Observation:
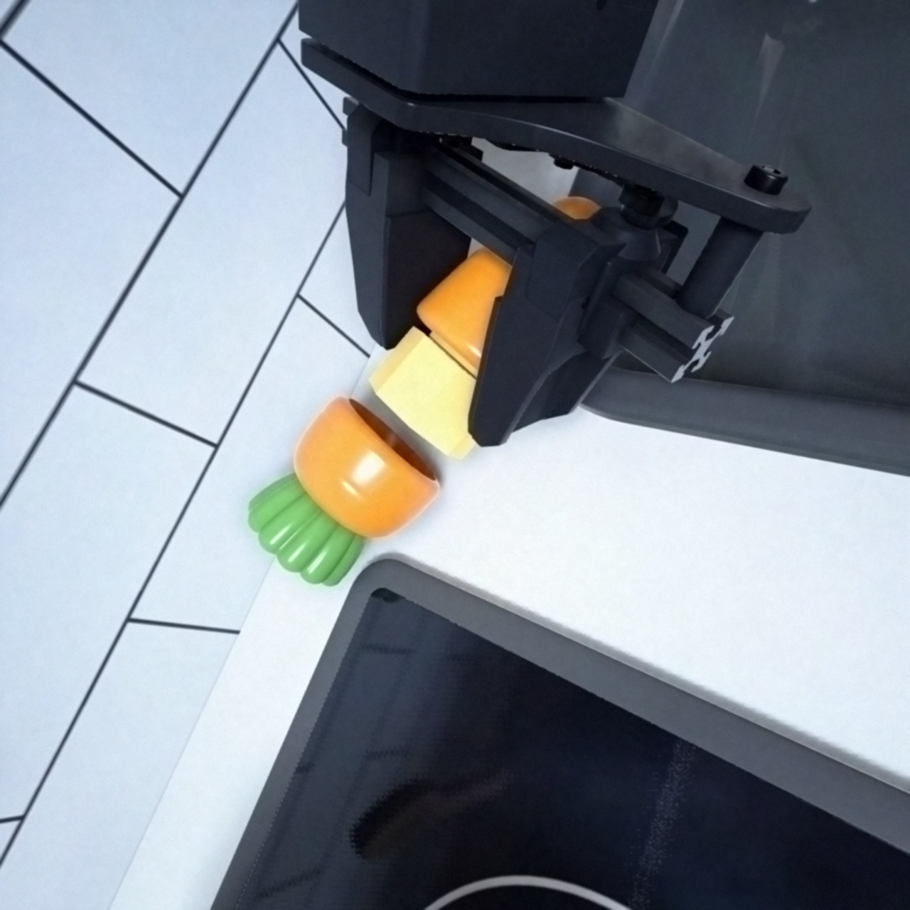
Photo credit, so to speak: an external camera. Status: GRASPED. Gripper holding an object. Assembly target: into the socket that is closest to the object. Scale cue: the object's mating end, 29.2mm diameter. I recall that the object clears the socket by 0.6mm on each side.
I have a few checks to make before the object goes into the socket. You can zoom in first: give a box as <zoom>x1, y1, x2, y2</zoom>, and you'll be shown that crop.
<zoom>310, 320, 520, 530</zoom>
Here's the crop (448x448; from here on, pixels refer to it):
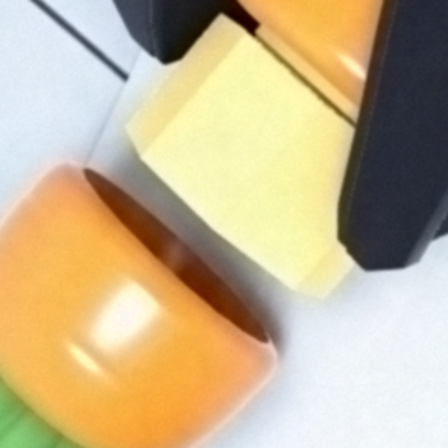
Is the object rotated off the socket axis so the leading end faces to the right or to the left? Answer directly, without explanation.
Right
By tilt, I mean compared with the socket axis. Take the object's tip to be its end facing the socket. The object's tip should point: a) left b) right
a
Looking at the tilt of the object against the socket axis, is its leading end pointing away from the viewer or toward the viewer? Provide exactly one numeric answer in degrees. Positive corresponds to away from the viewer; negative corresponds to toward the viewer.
+4.3
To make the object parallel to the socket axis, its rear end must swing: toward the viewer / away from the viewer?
Away
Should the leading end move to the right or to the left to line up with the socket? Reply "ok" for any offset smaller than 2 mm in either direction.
ok
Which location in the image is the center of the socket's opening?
(178, 256)
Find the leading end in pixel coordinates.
(225, 214)
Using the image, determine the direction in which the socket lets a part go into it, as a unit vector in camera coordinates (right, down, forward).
[-0.69, 0.72, 0.06]
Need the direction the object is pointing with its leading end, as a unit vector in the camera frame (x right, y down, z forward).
[-0.66, 0.74, 0.14]
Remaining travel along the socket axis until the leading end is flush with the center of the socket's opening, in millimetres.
7.8 mm
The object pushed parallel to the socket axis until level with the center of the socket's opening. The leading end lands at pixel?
(181, 260)
